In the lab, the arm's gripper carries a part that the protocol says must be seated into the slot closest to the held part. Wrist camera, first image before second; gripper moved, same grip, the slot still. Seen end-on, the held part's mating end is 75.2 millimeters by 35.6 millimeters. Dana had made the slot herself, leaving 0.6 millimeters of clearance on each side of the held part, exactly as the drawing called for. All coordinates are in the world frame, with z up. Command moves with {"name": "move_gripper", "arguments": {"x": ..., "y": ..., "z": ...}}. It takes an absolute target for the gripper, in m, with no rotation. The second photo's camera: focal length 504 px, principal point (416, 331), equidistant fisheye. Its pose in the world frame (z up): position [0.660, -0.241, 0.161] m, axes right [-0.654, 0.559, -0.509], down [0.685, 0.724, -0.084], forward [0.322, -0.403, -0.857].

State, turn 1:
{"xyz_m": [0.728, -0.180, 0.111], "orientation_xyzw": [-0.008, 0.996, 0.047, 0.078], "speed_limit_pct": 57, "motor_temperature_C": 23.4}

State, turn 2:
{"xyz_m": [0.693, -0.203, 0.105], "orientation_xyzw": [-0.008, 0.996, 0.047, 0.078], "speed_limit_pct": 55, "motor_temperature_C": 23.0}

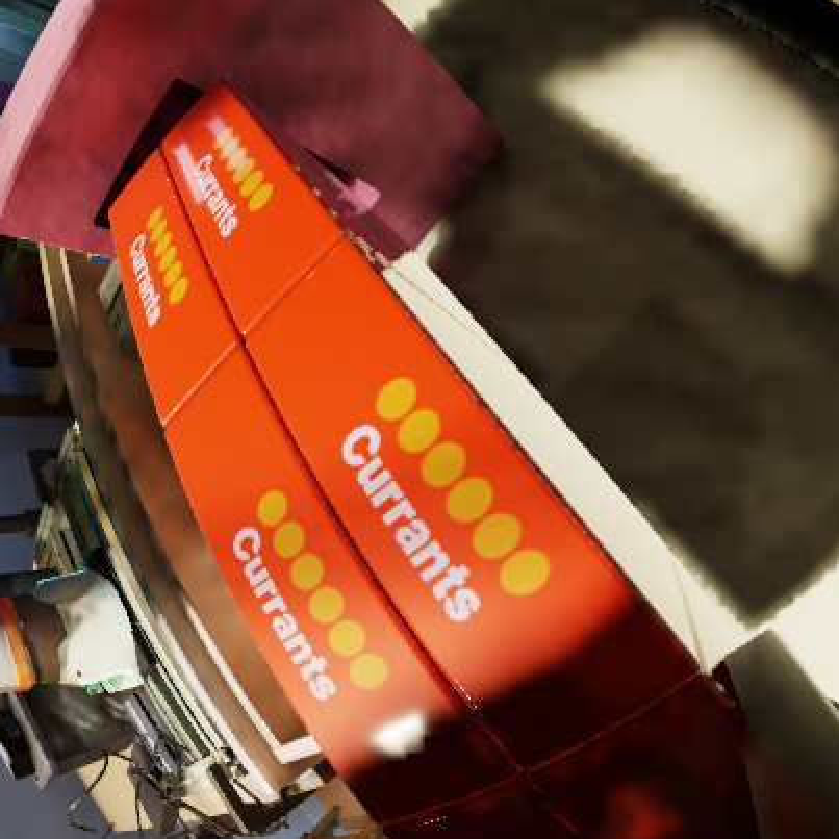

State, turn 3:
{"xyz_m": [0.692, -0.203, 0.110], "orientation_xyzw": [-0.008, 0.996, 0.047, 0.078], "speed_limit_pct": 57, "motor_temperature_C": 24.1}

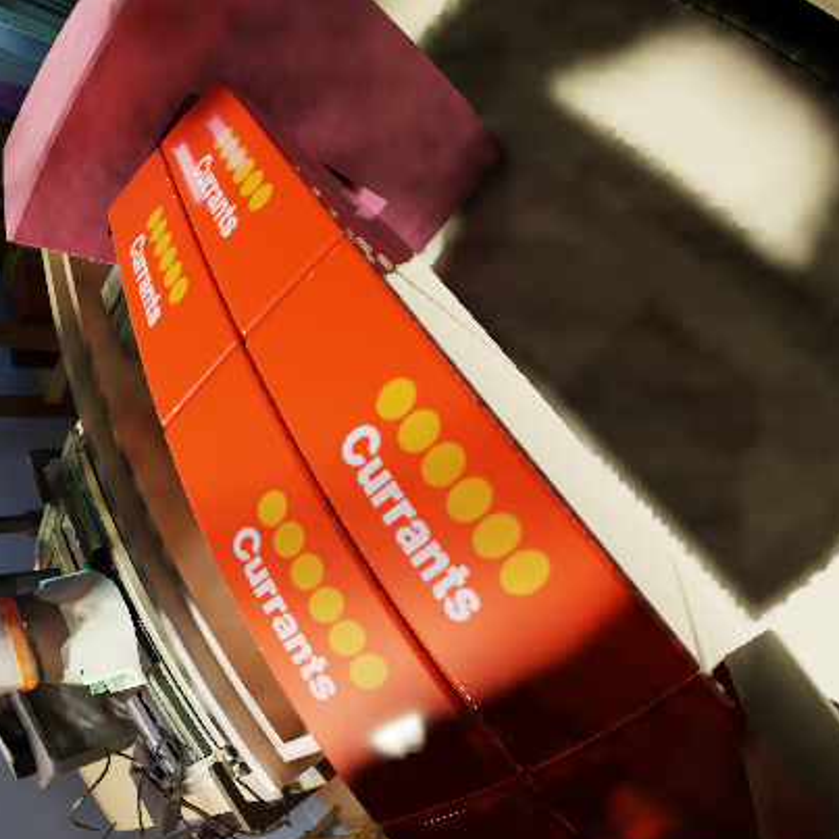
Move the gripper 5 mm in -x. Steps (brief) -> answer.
Now at [0.692, -0.203, 0.110]
Move by [-0.005, 0.000, 0.000]
x: 0.692 - 0.005 = 0.687
y: -0.203 + 0.000 = -0.203
z: 0.110 + 0.000 = 0.110
Answer: {"name": "move_gripper", "arguments": {"x": 0.687, "y": -0.203, "z": 0.110}}
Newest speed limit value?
57%
